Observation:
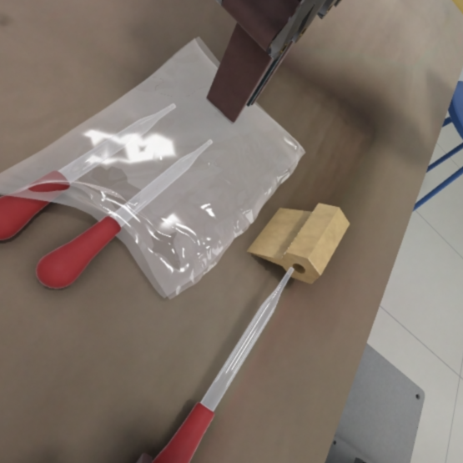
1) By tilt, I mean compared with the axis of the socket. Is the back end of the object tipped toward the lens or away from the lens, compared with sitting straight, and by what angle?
Away from the lens, 7°
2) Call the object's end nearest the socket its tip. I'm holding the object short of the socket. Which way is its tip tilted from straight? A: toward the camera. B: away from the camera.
A
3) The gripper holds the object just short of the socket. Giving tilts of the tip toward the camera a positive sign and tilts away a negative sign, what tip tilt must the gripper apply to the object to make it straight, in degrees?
-7°
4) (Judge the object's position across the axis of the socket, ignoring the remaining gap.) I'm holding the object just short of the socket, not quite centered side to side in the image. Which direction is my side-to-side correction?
Rightward.
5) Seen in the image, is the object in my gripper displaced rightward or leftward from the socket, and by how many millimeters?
Leftward, 3 mm
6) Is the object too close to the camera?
No.
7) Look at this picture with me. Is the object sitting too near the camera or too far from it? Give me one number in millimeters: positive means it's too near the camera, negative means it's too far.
-2 mm
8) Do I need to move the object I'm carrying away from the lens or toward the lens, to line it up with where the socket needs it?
I need to move it toward the lens.
